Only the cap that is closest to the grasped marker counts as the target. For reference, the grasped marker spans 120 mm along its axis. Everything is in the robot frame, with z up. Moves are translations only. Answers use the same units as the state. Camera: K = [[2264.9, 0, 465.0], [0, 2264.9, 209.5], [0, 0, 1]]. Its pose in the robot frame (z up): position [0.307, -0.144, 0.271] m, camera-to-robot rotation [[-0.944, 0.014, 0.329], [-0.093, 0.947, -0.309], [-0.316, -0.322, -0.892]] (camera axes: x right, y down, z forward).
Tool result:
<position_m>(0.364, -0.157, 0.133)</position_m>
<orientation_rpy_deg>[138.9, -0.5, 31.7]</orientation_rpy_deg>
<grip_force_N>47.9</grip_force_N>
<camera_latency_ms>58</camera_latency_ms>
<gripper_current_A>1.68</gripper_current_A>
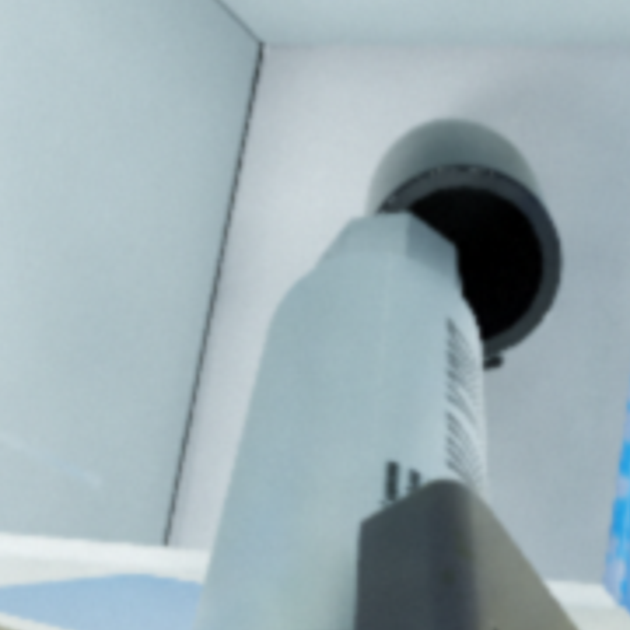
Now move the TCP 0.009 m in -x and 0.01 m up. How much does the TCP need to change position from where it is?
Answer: (-0.009, 0.000, 0.010)
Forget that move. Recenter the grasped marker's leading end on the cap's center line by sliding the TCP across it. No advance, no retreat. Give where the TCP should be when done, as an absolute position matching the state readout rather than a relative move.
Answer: (0.356, -0.159, 0.131)
